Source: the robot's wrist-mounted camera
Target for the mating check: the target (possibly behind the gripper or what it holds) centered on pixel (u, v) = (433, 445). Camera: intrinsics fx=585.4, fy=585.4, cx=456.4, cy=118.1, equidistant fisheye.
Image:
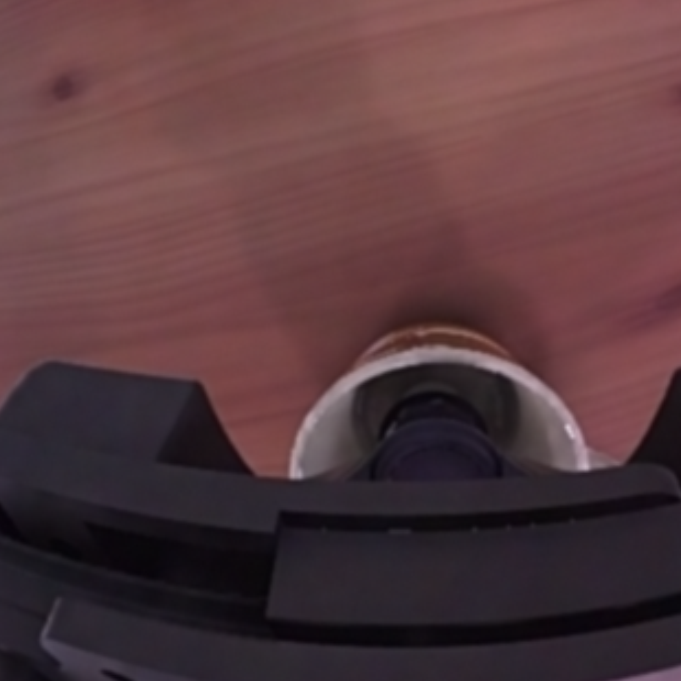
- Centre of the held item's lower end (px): (436, 476)
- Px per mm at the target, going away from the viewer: 2.8
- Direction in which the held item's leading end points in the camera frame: [-0.06, 0.09, 0.99]
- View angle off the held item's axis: 30°
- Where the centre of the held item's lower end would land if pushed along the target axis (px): (434, 438)

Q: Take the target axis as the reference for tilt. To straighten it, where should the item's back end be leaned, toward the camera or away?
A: It should be leaned toward the camera.

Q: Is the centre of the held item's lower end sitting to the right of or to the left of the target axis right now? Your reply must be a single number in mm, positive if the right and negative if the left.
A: 0.4

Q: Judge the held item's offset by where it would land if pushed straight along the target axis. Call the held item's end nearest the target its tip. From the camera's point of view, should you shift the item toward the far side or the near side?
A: The far side

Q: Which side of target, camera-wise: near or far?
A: Near.

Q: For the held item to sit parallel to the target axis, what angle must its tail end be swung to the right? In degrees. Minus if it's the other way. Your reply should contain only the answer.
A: 0
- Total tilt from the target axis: 5°
